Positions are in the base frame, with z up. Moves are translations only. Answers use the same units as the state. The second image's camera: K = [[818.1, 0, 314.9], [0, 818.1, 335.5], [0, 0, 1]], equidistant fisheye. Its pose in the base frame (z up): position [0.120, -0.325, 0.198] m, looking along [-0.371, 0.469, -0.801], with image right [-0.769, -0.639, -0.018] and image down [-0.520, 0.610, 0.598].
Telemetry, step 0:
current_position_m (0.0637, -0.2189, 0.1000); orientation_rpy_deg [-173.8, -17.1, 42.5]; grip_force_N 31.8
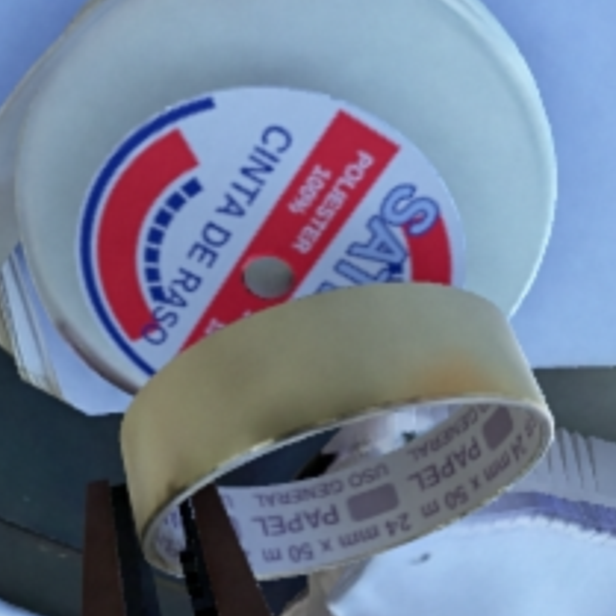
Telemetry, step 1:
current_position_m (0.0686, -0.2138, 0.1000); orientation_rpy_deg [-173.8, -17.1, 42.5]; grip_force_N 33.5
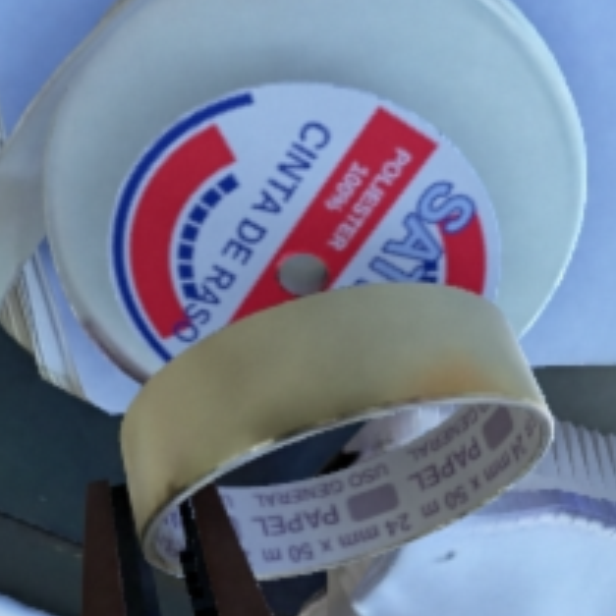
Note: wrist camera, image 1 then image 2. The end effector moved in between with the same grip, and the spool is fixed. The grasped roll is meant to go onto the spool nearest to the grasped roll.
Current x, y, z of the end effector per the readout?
(0.0686, -0.2138, 0.1000)
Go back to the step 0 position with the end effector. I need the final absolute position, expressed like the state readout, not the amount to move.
(0.0637, -0.2189, 0.1000)
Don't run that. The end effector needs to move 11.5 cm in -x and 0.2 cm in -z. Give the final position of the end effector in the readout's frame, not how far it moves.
(-0.0464, -0.2138, 0.0980)
